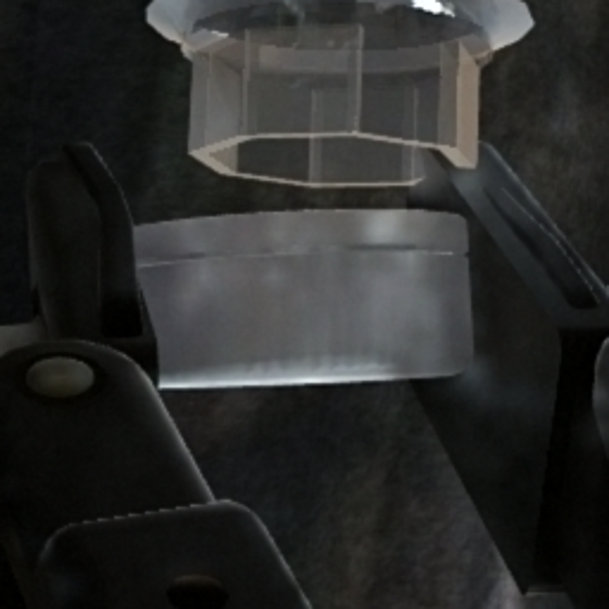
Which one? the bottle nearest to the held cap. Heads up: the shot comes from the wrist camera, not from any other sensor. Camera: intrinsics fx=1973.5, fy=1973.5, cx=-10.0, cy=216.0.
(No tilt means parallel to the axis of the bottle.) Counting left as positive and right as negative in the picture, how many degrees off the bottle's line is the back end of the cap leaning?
-5°
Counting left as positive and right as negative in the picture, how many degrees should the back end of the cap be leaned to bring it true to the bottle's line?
5°
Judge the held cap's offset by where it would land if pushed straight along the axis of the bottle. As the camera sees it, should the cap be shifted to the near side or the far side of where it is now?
the far side
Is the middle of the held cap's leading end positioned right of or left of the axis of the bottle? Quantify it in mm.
left, 4 mm
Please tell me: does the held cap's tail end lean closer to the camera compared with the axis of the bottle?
no
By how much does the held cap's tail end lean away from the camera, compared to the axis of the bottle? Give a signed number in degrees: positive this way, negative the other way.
+4
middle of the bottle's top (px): (333, 162)
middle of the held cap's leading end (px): (282, 228)
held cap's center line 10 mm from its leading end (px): (289, 354)
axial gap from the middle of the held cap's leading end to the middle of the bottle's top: 6 mm
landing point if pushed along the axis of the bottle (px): (285, 152)
